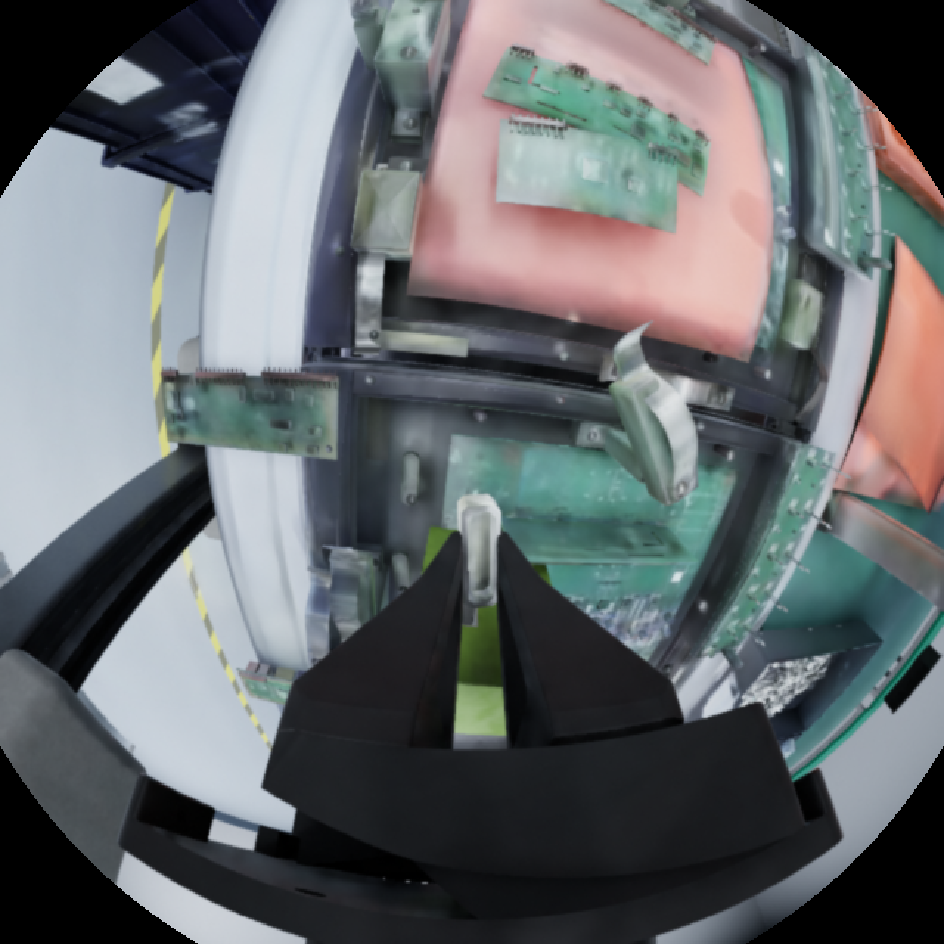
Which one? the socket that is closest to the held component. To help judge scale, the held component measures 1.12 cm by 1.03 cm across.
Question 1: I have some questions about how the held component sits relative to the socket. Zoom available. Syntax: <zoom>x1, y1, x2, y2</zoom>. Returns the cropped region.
<zoom>300, 470, 540, 710</zoom>
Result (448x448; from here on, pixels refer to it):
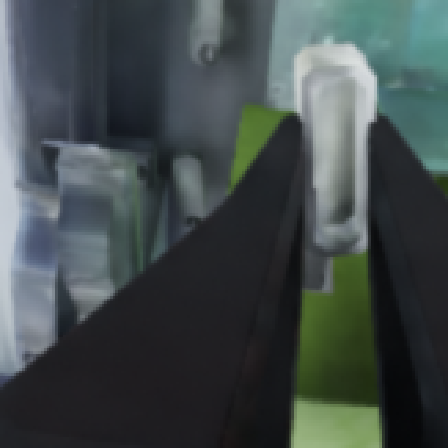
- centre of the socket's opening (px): (299, 268)
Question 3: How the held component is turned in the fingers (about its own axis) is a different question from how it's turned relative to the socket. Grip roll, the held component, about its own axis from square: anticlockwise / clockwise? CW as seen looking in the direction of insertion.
anticlockwise
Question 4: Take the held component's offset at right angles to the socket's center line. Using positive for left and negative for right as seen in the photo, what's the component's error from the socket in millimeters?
-6 mm
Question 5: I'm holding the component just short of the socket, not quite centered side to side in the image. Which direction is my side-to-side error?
Rightward.
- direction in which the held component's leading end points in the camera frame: [0.01, 0.95, 0.32]
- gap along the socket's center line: 17 mm
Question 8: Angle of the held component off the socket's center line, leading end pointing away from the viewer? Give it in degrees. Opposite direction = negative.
-4
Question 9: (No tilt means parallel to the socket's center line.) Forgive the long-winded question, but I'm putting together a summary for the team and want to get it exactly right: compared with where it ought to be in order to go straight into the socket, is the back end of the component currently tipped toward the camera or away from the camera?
Away
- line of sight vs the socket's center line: 46°
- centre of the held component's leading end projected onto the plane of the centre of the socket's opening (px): (321, 303)
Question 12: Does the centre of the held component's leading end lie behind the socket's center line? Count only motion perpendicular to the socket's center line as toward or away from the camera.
no
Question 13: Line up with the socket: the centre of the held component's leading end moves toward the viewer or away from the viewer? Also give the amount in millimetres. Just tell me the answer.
9 mm away
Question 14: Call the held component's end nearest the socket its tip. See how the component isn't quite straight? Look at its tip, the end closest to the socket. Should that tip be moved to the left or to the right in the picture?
Left
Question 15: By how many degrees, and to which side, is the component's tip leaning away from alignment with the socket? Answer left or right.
8 degrees, right
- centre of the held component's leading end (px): (333, 238)
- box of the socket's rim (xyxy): [266, 246, 329, 291]
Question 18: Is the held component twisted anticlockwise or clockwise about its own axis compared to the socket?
anticlockwise
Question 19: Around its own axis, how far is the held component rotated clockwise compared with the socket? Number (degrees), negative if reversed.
-9
